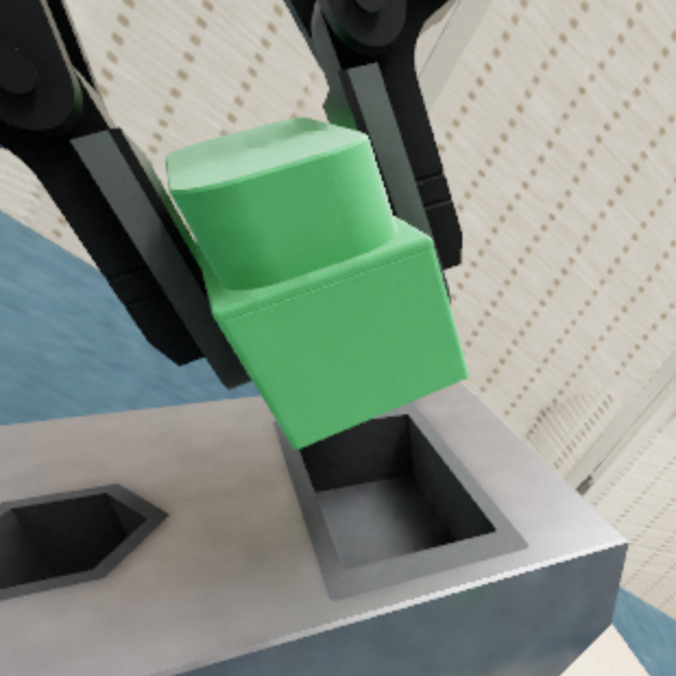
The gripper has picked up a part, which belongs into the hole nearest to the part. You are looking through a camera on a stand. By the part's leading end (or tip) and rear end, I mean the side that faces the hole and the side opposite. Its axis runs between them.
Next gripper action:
Tilt the part's rear end 15 degrees right and 5 degrees away from the camera, pivoting on its leading end. Move the part 5.1 mm right and 1.0 mm away from the camera. Then push it straight in.

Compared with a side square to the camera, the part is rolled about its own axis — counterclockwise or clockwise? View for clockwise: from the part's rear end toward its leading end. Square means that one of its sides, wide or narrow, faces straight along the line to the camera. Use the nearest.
Counterclockwise
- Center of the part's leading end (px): [342, 348]
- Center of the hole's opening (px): [382, 475]
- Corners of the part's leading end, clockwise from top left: [248, 327], [372, 283], [471, 377], [294, 451]
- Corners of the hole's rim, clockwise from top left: [291, 430], [407, 414], [498, 531], [343, 570]
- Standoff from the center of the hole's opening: 31.5 mm
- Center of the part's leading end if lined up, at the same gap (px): [367, 346]
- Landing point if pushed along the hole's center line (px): [361, 479]
